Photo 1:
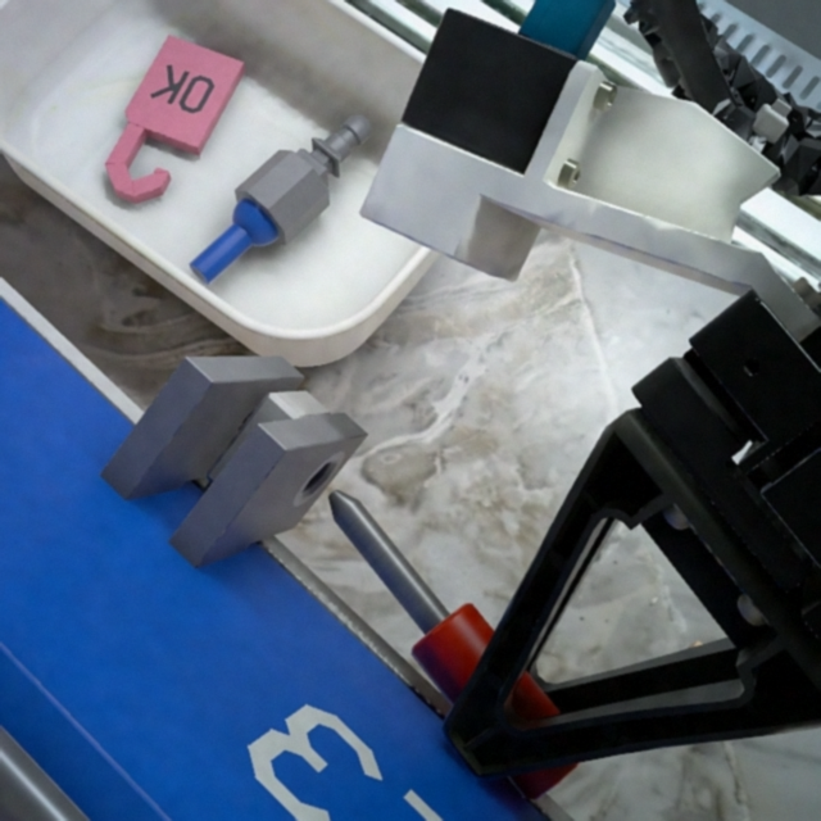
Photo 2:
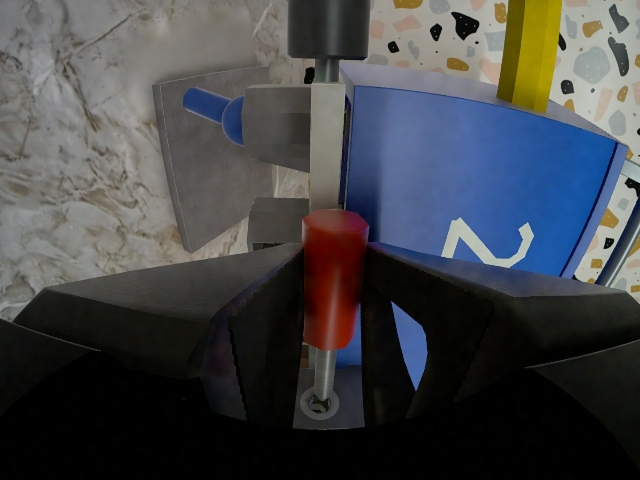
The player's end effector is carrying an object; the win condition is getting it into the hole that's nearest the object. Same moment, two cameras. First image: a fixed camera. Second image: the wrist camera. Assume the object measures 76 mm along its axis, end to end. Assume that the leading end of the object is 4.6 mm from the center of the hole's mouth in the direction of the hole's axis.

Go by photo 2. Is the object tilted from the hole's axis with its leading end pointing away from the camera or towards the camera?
Towards
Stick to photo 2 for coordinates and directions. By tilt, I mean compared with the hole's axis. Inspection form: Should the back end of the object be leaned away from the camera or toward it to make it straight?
The back end should be leaned 9° toward the camera.
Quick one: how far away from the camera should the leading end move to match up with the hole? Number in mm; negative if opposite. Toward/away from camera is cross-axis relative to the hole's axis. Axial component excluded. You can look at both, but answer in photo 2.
0
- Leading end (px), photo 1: (332, 492)
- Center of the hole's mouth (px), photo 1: (318, 479)
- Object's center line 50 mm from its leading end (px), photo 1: (479, 676)
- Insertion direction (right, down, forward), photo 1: [-0.73, -0.65, 0.21]
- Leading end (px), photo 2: (322, 398)
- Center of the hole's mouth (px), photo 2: (319, 402)
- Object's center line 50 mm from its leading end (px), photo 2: (330, 301)
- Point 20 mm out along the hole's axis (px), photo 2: (321, 379)
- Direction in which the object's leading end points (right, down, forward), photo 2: [-0.04, 0.90, 0.44]
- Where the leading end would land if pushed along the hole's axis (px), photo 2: (322, 402)
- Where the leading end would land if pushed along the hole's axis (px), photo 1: (317, 478)
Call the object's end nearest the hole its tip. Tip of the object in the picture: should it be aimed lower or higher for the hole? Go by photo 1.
lower
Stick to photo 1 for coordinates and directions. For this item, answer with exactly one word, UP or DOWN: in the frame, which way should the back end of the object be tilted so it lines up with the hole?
UP
